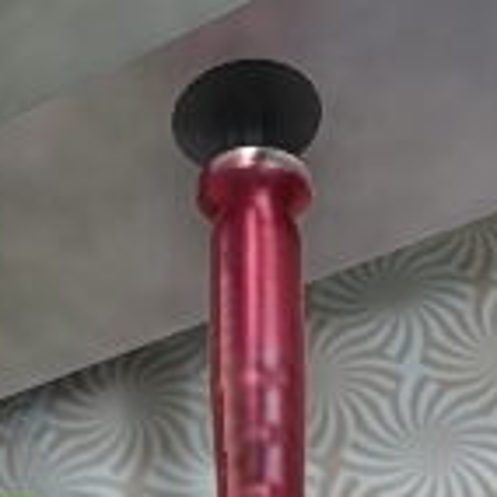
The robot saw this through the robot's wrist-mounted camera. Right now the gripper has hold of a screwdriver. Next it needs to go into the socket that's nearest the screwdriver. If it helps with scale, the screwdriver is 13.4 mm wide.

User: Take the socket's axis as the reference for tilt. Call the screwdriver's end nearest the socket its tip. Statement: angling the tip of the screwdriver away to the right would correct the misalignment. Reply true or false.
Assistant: false
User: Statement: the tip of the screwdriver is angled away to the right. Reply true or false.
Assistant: true
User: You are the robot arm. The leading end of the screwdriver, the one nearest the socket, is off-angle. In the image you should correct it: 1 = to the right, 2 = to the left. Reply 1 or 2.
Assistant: 2
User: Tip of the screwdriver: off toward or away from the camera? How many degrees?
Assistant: Toward, 5.7°
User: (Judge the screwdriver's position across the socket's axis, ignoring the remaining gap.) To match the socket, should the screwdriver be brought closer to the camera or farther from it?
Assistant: Closer
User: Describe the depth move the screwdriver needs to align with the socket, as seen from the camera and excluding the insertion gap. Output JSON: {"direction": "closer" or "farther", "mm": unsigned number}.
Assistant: {"direction": "closer", "mm": 2.0}
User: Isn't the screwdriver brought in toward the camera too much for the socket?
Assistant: No
